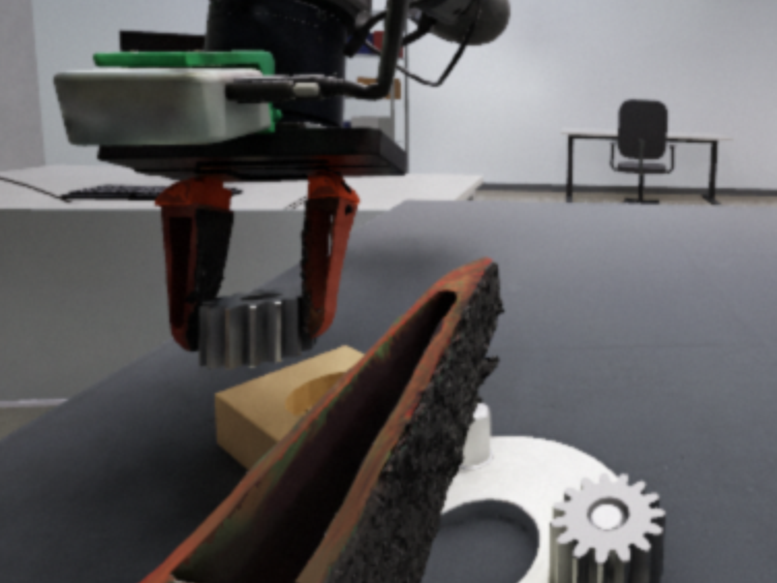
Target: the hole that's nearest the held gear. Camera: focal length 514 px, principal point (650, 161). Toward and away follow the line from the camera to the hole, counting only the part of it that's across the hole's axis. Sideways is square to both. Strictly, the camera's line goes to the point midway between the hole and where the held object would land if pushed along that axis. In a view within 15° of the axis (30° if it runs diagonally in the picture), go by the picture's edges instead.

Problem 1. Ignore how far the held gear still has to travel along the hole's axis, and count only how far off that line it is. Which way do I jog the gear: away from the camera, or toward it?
away
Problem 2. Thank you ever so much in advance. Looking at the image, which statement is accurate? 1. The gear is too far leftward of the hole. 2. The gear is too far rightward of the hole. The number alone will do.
1
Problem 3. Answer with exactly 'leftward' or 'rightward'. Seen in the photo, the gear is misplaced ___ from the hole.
leftward
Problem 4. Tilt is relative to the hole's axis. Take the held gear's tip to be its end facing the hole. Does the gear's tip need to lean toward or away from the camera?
It needs to lean away from the camera.
